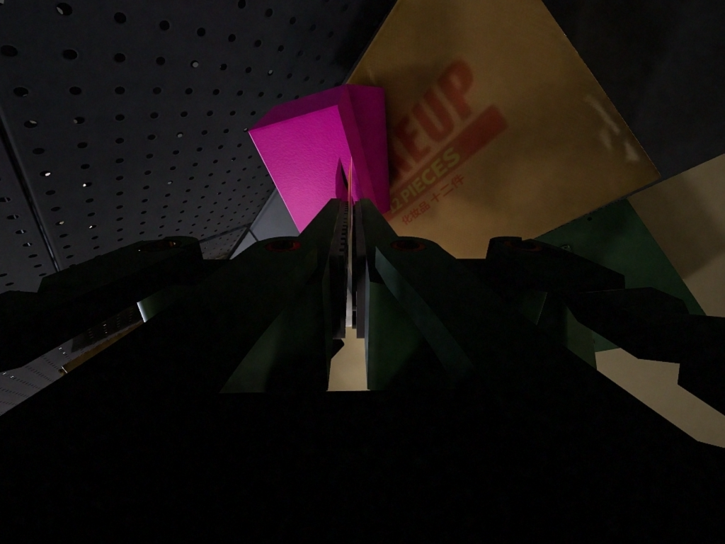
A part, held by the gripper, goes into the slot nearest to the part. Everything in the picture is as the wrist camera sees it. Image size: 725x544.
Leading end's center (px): (358, 201)
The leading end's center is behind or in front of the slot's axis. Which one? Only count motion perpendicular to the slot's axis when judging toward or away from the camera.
In front
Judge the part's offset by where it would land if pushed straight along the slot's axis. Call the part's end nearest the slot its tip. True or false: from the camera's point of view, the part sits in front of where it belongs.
True
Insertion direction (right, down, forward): [0.04, -0.70, 0.72]
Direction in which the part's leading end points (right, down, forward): [-0.02, -0.76, 0.65]
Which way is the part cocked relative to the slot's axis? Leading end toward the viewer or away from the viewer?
Toward
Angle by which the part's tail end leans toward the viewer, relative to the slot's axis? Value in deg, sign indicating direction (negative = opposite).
-5
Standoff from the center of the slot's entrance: 4.9 mm
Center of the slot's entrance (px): (346, 205)
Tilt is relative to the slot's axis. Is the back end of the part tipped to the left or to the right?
right
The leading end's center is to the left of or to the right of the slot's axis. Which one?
Right
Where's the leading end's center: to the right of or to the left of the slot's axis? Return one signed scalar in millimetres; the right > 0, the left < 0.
6.3
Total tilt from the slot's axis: 7°
